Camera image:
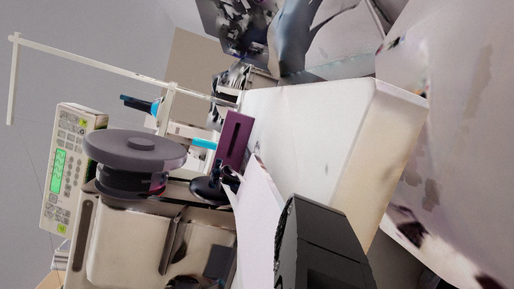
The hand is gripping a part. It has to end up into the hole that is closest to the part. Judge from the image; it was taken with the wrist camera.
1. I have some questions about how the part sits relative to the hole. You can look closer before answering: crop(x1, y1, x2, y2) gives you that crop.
crop(100, 39, 350, 289)
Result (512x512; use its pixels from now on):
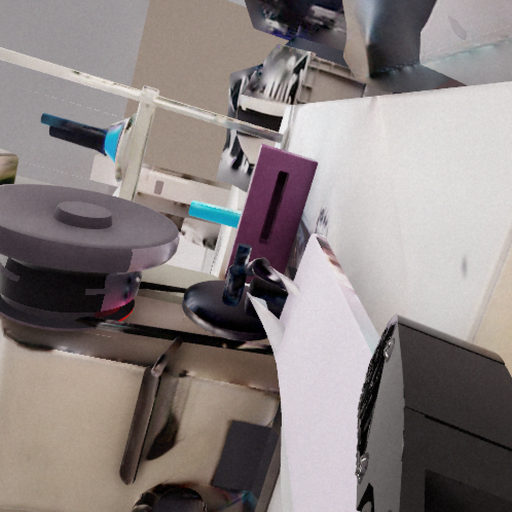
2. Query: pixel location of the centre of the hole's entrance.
(273, 208)
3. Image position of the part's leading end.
(298, 286)
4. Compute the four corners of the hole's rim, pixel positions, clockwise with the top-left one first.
(279, 170), (289, 173), (268, 245), (258, 242)
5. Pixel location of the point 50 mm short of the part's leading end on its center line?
(308, 325)
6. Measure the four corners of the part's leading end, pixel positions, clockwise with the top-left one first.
(310, 233), (323, 237), (286, 336), (273, 333)
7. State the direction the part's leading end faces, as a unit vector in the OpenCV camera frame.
[-0.17, -0.27, 0.95]
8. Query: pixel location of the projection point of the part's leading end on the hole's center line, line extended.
(290, 270)
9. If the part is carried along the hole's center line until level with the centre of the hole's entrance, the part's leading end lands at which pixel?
(279, 219)
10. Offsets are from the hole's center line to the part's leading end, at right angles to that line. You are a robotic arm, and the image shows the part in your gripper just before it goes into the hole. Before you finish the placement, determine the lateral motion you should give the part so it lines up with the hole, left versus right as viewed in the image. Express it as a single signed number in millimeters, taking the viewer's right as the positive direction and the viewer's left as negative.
-5.0 mm
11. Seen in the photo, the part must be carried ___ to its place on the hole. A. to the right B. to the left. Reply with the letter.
B
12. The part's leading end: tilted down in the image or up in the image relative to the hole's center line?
Up
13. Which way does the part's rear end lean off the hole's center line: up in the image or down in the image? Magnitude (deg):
Down, 2°
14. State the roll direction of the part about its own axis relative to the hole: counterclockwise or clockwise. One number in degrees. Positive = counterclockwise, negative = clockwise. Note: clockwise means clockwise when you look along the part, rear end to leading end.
-2
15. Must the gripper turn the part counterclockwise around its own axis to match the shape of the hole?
Yes
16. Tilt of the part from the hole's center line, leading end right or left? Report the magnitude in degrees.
0°
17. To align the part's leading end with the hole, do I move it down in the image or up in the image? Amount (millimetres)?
Up, 11.2 mm
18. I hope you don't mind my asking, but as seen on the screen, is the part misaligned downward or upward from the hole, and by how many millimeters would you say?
Downward, 11.2 mm
